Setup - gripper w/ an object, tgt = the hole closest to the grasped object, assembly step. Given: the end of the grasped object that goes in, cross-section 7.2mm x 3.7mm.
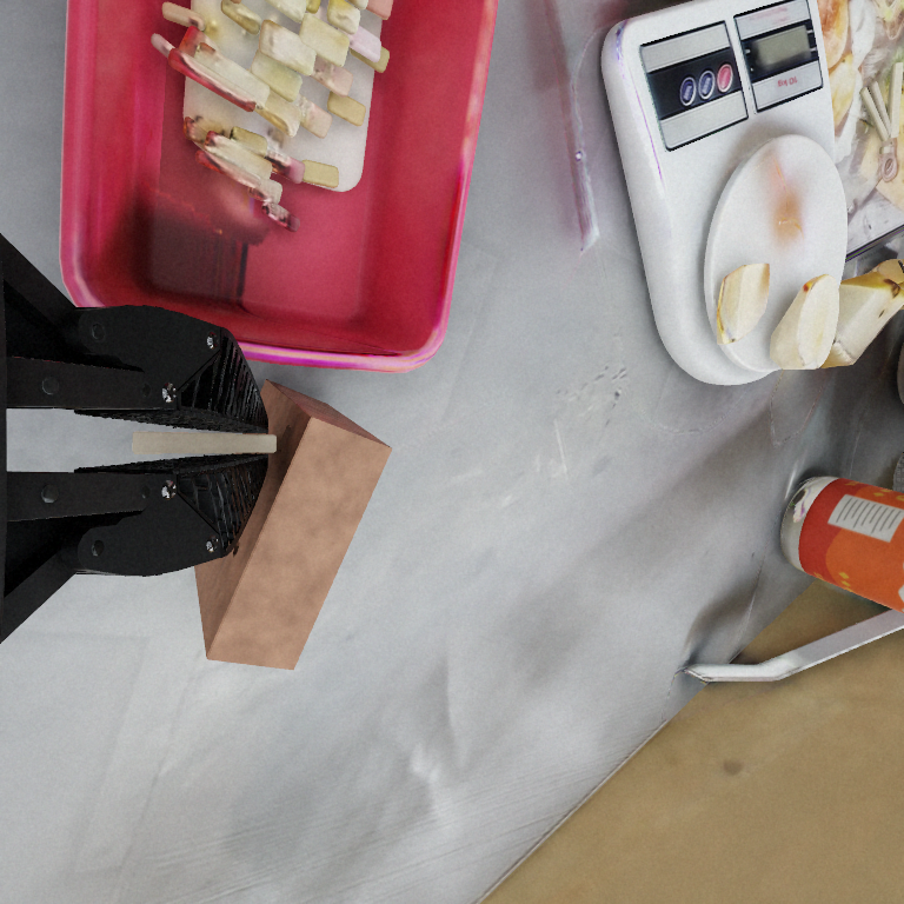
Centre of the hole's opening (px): (284, 437)
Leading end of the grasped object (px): (275, 443)
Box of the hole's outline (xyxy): [277, 424, 291, 451]
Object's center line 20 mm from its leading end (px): (218, 443)
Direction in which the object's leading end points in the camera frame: [0.84, 0.00, 0.55]
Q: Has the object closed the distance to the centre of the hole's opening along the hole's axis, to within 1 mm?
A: Yes
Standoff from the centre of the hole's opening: 1 mm
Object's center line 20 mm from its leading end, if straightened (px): (221, 424)
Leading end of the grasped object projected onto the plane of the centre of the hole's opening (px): (277, 444)
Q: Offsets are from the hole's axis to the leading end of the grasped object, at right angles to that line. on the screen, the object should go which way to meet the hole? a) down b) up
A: b
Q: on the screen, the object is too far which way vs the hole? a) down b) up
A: a
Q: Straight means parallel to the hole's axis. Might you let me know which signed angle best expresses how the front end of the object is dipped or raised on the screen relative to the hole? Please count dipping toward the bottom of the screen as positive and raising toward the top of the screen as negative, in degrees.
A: -19°
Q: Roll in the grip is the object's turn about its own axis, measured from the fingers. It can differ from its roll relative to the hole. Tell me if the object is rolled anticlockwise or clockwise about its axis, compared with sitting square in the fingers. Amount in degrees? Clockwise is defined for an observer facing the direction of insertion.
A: Unclear from this view: somewhere between 9 deg clockwise and 20 deg anticlockwise. A closer look or another angle would help.
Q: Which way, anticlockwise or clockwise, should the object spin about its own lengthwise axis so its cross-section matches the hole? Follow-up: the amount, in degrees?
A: Unclear from this view: probably between 17 deg clockwise and 12 deg anticlockwise. A closer look or another angle would help.
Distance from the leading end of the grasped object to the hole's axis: 6 mm
